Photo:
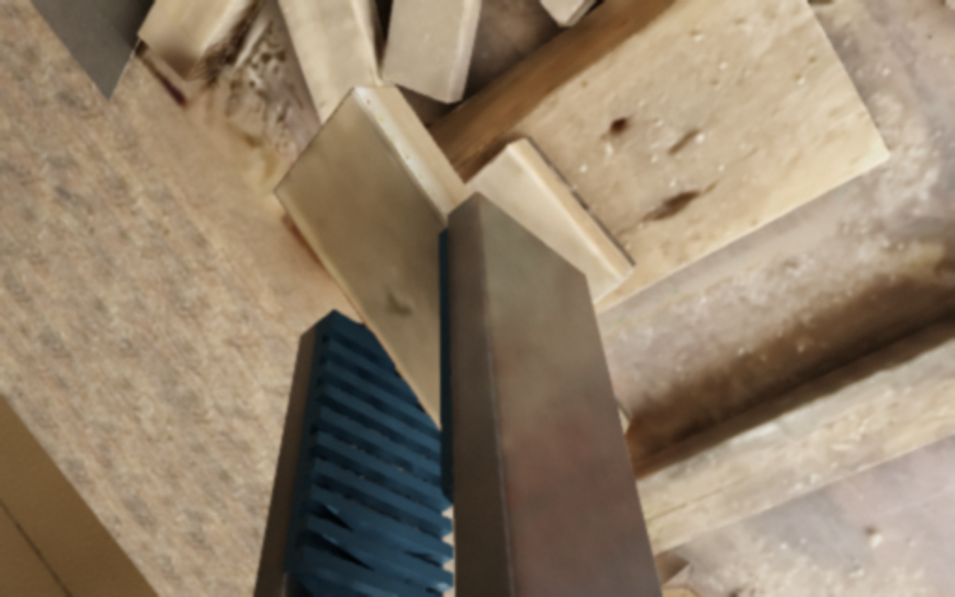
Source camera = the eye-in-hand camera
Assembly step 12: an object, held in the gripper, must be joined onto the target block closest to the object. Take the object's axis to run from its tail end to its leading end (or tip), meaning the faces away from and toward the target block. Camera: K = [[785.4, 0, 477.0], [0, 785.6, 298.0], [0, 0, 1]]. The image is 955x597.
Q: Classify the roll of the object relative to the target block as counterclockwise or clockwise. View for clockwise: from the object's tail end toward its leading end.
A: Clockwise
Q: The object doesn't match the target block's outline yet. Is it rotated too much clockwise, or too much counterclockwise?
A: It's rotated too much clockwise.
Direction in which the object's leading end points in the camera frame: [0.43, -0.24, 0.87]
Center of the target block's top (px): (531, 241)
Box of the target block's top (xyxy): [442, 140, 626, 336]
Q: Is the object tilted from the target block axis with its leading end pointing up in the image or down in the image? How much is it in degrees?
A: 5 degrees down
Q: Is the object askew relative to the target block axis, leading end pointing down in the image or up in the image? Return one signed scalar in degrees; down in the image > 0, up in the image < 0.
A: 5
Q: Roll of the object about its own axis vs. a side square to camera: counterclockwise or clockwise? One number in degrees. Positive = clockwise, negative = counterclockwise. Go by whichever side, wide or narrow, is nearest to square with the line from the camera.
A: -13
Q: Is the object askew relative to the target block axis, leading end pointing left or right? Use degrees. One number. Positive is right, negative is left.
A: 2
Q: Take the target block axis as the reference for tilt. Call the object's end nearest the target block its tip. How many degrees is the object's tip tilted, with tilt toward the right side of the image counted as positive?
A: 2°
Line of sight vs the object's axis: 30 degrees
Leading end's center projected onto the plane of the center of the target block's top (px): (566, 182)
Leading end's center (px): (443, 262)
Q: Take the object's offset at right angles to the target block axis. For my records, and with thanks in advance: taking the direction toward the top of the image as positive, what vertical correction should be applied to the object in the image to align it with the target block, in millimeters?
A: -15.4 mm
